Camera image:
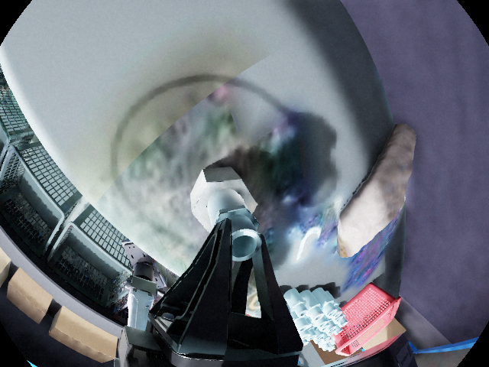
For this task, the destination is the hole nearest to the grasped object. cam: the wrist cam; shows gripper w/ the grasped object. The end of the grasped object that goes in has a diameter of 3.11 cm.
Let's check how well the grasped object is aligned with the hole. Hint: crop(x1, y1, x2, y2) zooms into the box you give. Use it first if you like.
crop(160, 160, 260, 260)
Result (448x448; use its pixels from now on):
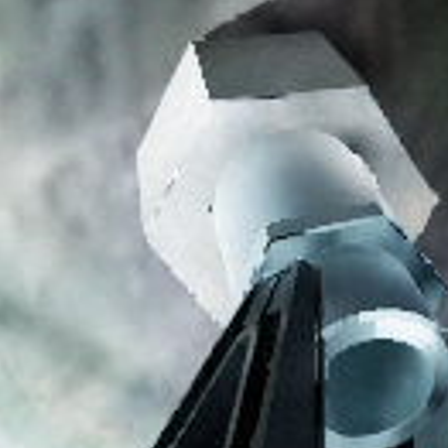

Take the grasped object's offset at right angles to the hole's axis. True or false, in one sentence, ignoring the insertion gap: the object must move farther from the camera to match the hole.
True, it must move farther from the camera.

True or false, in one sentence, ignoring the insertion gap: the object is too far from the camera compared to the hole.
False, it is not too far from the camera.

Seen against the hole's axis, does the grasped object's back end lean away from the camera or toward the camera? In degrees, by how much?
0°
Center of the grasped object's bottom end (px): [291, 201]
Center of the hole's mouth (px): [296, 219]
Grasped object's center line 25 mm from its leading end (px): [317, 263]
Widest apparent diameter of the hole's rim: 177 px
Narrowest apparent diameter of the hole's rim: 156 px
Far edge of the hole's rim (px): [327, 287]
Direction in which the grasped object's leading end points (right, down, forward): [-0.27, -0.33, 0.90]
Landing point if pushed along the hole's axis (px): [290, 199]
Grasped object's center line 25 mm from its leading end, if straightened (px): [319, 262]
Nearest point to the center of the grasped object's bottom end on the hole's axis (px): [297, 222]
